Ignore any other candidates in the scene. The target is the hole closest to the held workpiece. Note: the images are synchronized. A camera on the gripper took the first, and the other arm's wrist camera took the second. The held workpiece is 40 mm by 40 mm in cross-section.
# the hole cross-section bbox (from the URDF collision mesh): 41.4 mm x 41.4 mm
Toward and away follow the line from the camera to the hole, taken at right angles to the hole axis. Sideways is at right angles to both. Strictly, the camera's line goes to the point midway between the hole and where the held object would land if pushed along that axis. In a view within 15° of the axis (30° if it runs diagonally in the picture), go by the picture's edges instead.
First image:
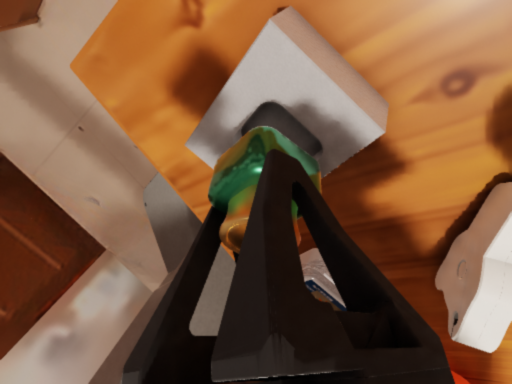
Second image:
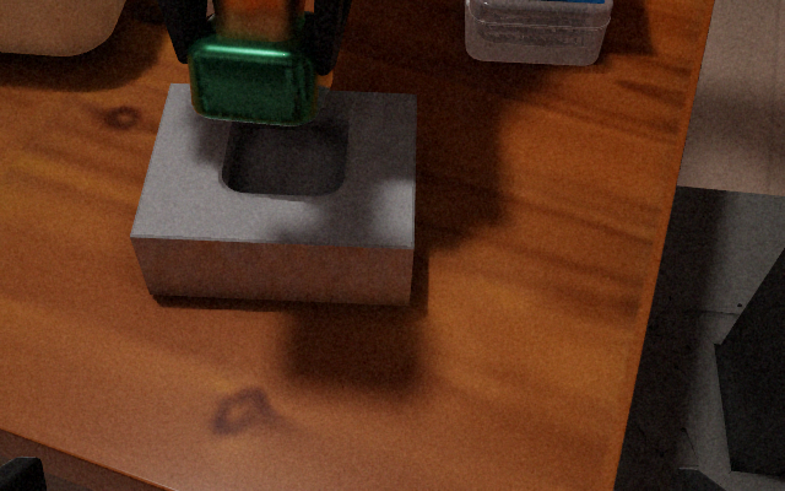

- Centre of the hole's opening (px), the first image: (275, 147)
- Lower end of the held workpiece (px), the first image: (266, 164)
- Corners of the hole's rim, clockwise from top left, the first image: (269, 93), (330, 150), (280, 190), (227, 144)
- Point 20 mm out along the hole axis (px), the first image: (262, 167)
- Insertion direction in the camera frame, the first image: [0.36, -0.60, 0.71]
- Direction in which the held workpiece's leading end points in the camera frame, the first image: [0.10, -0.78, 0.62]
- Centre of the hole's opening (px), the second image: (287, 148)
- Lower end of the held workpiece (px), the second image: (264, 98)
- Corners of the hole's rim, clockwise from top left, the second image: (235, 103), (350, 108), (343, 197), (217, 191)
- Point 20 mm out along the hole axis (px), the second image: (282, 106)
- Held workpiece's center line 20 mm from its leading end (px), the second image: (261, 39)
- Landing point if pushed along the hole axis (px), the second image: (270, 148)
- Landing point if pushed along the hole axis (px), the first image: (281, 140)
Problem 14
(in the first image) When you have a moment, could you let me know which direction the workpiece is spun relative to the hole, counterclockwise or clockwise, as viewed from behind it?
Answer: Clockwise
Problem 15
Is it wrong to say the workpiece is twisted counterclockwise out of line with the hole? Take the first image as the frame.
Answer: Yes
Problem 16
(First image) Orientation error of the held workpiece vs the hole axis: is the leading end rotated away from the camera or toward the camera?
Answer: Toward
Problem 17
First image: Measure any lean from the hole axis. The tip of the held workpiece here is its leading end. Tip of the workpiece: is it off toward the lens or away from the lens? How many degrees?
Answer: Toward the lens, 4°
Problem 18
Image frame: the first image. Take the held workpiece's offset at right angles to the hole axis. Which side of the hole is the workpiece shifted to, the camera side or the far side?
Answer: The camera side, 5.5 mm.
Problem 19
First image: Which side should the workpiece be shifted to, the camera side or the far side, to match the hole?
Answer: The far side, 5.5 mm.
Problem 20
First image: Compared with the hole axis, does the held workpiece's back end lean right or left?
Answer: Right
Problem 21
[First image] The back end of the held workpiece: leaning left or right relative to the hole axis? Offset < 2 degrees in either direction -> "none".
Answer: Right
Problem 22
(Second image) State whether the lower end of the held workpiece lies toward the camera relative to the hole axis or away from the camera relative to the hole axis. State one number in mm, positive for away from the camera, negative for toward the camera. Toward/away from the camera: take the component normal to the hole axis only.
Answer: 1.0
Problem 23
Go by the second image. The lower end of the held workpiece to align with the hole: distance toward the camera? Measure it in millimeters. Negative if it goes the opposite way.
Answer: 1.0
